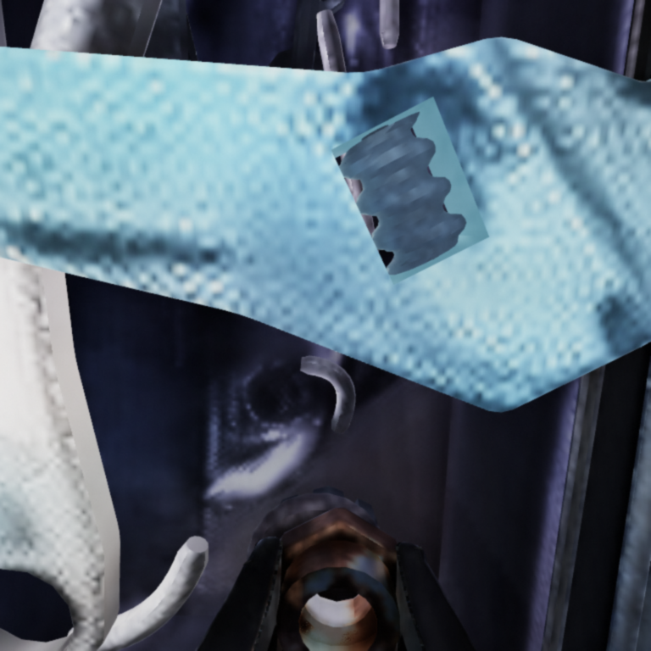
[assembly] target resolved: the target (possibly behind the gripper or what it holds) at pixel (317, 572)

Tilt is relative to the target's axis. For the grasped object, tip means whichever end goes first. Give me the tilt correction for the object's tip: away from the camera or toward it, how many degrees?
Toward the camera, 7°
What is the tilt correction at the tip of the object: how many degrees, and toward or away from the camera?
7° toward the camera
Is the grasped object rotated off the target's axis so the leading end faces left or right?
Right
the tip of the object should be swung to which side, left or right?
left
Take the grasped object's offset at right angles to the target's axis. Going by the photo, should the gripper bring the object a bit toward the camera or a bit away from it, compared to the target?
A bit away from the camera, 3.5 mm.
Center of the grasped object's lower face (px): (337, 567)
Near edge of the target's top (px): (314, 511)
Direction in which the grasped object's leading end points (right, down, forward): [0.03, -0.09, 1.00]
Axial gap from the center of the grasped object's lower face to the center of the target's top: 2.9 mm
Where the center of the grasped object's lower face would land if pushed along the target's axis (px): (337, 557)
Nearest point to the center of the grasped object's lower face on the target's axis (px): (317, 582)
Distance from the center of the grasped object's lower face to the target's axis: 5.7 mm
